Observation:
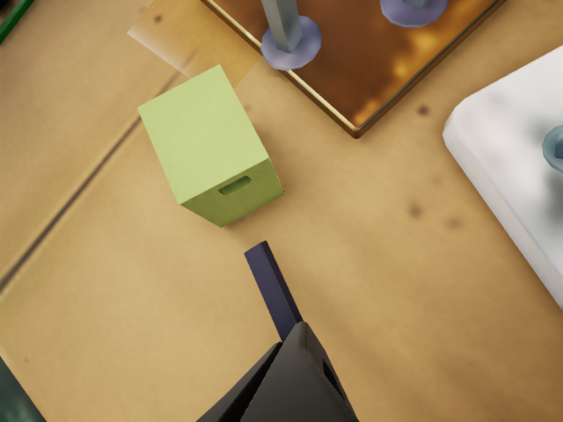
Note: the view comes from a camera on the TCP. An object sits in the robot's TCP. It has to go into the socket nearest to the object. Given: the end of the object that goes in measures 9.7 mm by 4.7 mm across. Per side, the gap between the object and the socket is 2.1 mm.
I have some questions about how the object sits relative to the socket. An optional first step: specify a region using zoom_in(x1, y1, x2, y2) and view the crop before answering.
zoom_in(140, 130, 360, 350)
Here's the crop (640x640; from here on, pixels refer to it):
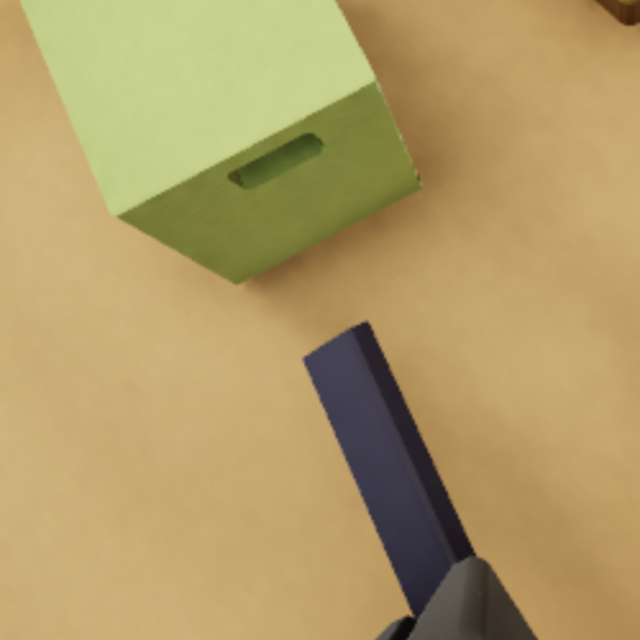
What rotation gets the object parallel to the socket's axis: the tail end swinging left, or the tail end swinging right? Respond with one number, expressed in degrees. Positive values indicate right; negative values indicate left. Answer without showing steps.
1
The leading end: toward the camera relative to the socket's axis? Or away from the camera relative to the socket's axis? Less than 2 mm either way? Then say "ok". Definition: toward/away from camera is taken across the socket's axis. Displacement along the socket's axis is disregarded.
toward
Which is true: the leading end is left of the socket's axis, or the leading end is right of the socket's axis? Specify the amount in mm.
3.5 mm left
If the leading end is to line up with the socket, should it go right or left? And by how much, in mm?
3.5 mm right
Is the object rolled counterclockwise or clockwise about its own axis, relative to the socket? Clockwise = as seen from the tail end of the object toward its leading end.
counterclockwise
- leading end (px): (333, 337)
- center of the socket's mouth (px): (278, 161)
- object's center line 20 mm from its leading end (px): (399, 483)
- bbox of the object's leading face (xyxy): [300, 319, 367, 355]
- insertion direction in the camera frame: [-0.44, -0.86, 0.26]
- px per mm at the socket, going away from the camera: 2.8
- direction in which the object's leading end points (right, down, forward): [-0.43, -0.86, 0.28]
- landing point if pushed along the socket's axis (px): (251, 165)
